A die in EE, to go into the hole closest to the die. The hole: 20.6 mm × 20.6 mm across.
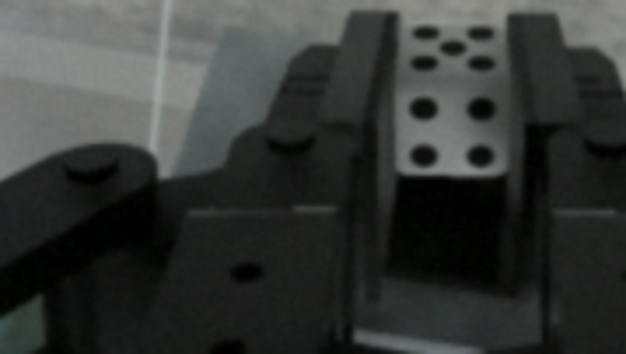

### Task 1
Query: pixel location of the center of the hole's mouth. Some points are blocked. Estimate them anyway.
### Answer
[442, 216]
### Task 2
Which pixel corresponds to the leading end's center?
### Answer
[452, 145]
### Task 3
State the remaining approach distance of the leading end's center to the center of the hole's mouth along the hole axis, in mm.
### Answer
7.6 mm
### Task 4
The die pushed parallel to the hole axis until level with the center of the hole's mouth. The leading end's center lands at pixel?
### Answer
[441, 185]
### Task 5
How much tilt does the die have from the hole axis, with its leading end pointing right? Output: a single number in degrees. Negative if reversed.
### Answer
+13
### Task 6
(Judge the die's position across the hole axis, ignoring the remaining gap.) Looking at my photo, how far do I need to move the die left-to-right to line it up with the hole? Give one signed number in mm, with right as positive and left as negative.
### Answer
+1.4 mm
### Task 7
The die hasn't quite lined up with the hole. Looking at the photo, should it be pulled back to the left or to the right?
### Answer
It should be pulled back to the right.
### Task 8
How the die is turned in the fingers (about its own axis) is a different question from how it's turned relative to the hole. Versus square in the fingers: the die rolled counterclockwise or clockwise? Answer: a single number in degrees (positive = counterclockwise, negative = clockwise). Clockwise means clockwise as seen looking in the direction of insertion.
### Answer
0
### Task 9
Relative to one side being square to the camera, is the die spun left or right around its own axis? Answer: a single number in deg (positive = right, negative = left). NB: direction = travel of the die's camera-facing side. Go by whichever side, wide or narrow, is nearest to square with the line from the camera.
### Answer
0
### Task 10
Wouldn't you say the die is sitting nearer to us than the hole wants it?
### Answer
No
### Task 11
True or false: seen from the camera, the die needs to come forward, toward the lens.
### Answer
True
